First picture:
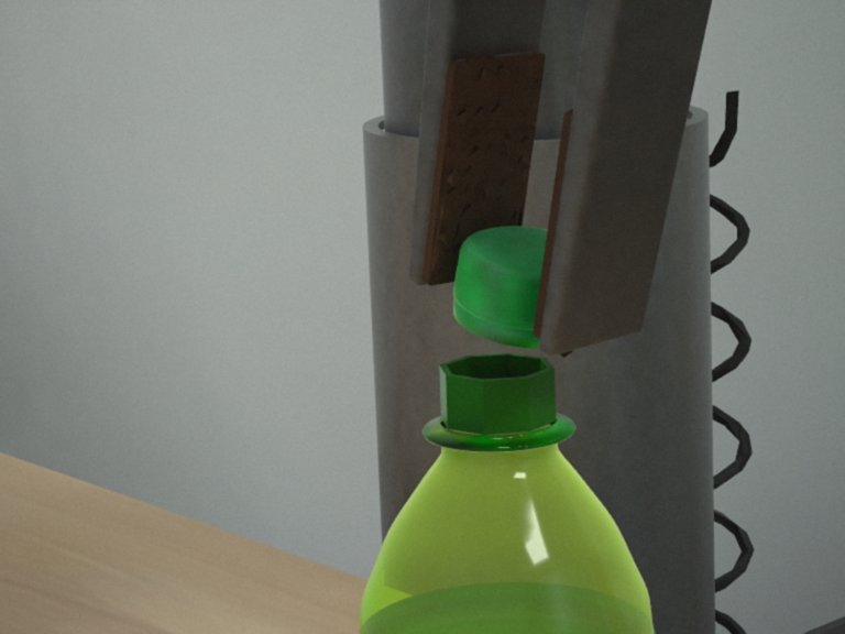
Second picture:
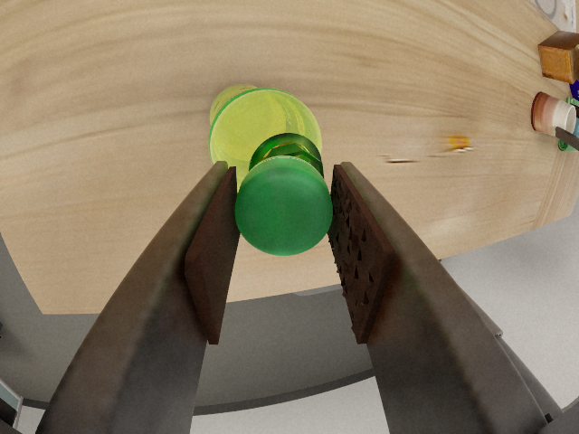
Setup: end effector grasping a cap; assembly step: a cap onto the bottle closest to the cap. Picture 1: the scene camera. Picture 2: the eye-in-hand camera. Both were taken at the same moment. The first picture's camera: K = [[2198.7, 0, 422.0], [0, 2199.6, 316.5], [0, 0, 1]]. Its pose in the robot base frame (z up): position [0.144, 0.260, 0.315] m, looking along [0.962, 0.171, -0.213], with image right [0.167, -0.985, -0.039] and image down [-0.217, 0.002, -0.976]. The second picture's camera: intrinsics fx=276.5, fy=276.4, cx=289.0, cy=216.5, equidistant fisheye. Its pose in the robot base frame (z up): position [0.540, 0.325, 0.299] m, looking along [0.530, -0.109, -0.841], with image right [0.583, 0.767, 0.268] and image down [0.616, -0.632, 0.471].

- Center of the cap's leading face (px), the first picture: (522,318)
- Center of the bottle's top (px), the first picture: (496,366)
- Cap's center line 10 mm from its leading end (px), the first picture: (529,274)
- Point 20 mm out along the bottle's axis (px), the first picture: (493,272)
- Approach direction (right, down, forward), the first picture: [0.04, 0.98, 0.21]
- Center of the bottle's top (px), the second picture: (296,181)
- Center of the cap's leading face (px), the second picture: (283,196)
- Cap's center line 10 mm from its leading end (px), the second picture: (283,209)
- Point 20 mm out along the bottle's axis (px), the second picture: (314,204)
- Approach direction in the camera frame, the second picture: [-0.27, -0.47, 0.84]
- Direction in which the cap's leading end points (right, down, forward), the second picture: [-0.02, -0.46, 0.89]
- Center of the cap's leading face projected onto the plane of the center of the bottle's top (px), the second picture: (276,184)
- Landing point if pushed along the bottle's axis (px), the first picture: (524,371)

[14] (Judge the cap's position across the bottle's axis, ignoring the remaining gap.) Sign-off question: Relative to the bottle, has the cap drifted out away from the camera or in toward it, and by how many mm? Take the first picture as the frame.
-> In toward the camera, 5 mm

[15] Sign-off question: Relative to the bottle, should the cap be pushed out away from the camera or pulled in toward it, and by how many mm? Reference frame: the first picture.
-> Out away from the camera, 5 mm

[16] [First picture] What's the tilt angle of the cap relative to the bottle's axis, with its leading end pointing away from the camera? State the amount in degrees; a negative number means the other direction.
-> +11
